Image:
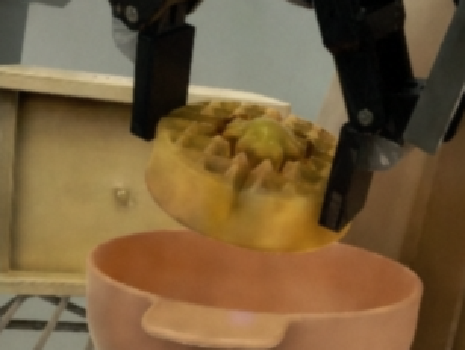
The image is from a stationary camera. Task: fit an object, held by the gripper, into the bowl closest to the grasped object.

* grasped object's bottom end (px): (250, 198)
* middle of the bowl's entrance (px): (261, 263)
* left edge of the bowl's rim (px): (97, 249)
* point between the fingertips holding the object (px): (243, 188)
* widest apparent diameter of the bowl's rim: 323 px
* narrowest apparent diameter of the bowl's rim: 78 px
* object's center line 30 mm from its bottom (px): (269, 123)
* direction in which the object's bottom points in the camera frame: [-0.30, 0.84, 0.46]
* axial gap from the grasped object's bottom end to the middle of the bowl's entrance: 23.6 mm
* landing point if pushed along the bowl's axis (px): (244, 262)
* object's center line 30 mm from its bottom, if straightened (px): (259, 114)
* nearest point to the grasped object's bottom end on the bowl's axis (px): (268, 200)
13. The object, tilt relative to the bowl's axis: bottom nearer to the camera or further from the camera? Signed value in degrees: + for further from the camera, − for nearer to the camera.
20
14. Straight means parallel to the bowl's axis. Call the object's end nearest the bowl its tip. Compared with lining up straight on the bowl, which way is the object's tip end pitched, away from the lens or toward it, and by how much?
Away from the lens, 20°
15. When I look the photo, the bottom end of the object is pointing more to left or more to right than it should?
left
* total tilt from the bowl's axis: 21°
